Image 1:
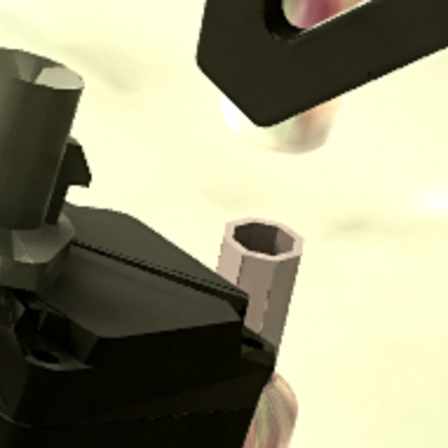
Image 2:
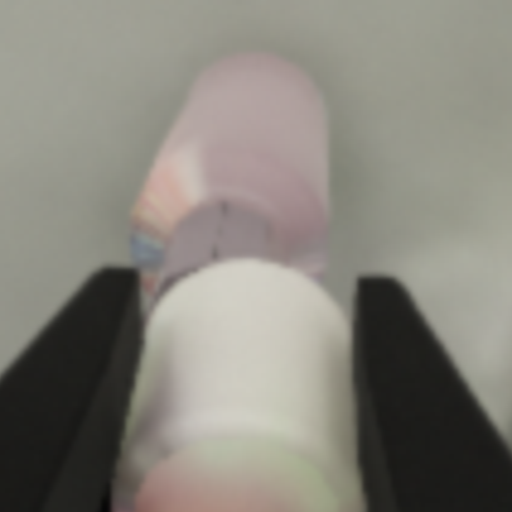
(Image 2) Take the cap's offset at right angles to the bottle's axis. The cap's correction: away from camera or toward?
Away from the camera.

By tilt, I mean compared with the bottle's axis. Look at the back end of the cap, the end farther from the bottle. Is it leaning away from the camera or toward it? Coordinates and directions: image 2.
Away

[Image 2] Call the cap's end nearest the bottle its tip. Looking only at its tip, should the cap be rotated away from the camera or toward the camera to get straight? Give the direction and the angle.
Away from the camera, 7°

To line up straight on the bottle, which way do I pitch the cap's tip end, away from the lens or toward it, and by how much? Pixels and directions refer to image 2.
Away from the lens, 7°

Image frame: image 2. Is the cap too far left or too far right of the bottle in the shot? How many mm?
Right, 3.4 mm

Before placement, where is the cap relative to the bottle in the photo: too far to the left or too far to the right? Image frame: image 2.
It's too far to the right.

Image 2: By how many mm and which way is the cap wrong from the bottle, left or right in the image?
3.4 mm right

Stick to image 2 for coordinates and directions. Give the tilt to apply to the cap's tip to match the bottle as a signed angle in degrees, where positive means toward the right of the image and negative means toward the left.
+2°
